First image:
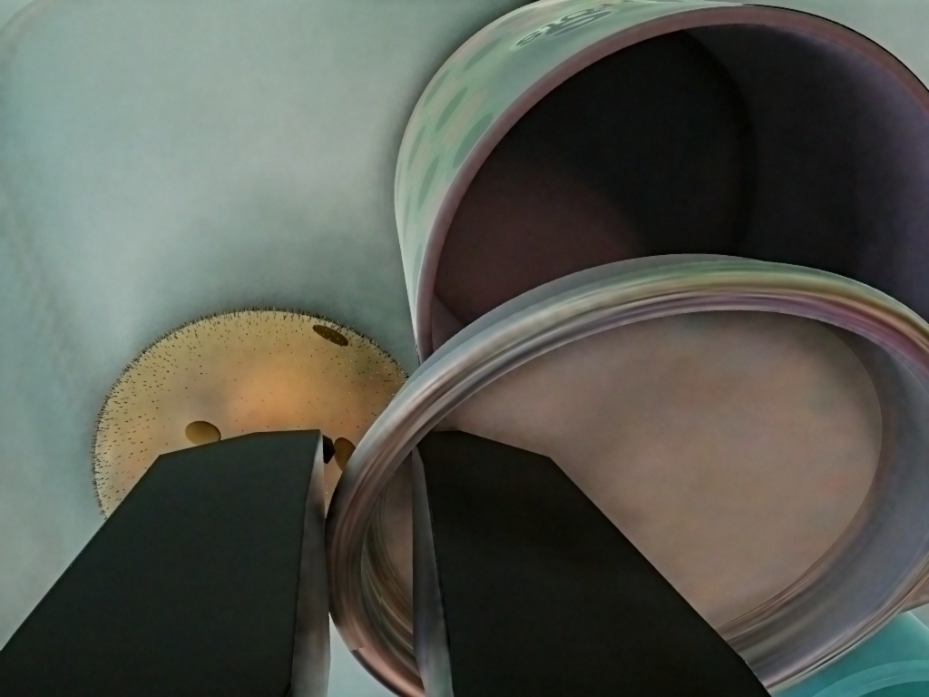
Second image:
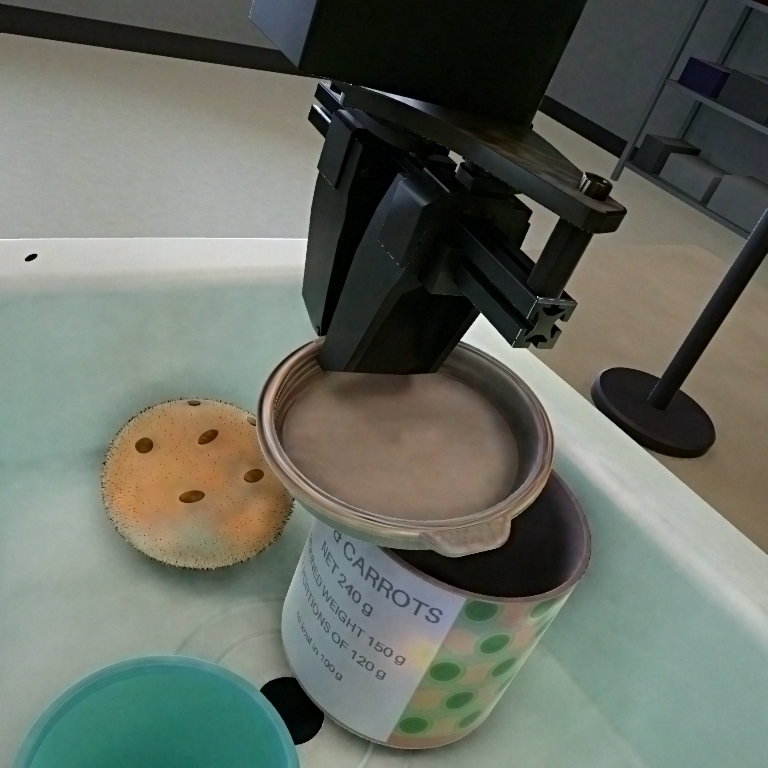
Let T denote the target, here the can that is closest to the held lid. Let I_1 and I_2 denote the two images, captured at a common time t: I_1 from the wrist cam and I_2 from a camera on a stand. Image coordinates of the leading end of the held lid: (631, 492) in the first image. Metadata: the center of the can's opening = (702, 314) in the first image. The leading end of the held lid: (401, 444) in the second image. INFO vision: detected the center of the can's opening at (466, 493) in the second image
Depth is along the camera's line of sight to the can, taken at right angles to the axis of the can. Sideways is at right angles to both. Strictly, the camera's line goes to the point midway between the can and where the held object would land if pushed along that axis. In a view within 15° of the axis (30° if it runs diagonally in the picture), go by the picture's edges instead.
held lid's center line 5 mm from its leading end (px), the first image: (645, 527)
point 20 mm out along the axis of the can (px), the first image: (786, 396)
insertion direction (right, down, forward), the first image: [-0.11, -0.40, 0.91]
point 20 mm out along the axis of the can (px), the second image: (499, 429)
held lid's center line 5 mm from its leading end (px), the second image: (404, 428)
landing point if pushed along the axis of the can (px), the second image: (389, 473)
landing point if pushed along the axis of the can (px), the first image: (609, 450)
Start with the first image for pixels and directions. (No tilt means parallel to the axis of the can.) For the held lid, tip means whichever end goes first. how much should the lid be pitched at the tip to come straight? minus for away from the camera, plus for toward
-10°
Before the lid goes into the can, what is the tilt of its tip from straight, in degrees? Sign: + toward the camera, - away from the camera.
+10°
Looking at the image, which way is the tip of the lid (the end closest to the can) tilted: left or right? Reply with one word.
right
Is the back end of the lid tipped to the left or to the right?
left
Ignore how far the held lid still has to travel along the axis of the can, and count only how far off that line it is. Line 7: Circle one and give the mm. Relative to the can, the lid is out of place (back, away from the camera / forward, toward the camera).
Back, away from the camera, 8 mm
